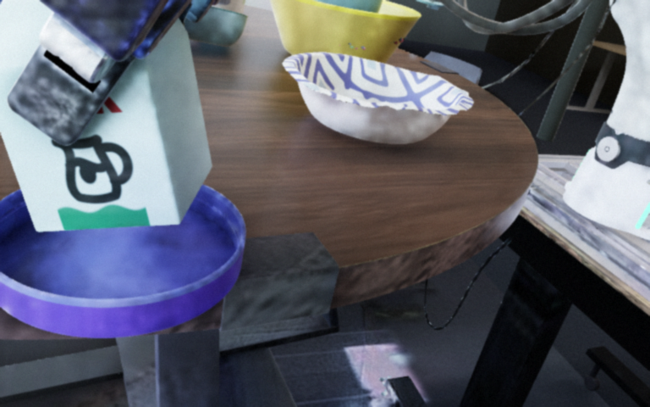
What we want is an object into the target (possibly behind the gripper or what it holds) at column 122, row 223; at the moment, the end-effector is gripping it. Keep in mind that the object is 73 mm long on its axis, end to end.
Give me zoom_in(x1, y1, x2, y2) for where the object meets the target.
zoom_in(0, 7, 400, 407)
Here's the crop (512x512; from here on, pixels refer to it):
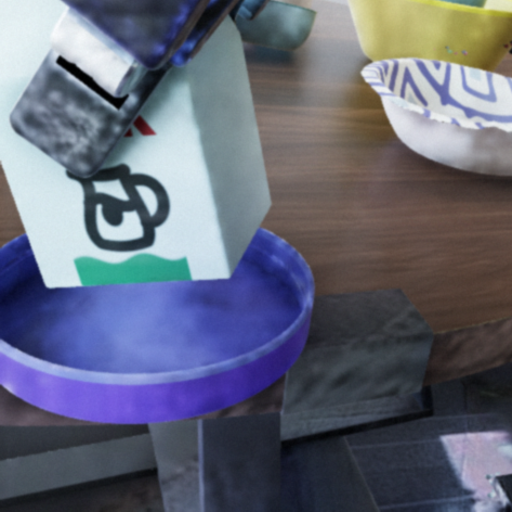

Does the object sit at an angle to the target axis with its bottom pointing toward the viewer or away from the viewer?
Toward

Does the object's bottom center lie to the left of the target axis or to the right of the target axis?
Right

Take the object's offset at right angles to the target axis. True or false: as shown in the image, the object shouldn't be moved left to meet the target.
False

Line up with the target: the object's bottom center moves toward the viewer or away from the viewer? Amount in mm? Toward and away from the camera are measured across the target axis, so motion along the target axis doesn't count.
4.7 mm toward

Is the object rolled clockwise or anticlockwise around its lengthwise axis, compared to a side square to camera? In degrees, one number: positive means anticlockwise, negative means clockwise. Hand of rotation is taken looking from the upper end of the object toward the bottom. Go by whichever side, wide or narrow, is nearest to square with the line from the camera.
-25

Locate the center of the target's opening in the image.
(156, 277)

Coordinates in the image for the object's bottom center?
(171, 243)

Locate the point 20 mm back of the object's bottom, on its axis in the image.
(154, 179)

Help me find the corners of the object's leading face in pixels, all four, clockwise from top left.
(44, 290), (124, 214), (272, 205), (230, 279)

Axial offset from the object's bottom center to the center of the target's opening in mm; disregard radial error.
9.1 mm

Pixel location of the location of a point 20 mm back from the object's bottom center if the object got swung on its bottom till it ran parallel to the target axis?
(172, 181)

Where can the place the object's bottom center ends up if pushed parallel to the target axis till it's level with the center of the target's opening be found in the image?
(170, 269)

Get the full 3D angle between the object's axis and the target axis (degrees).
15
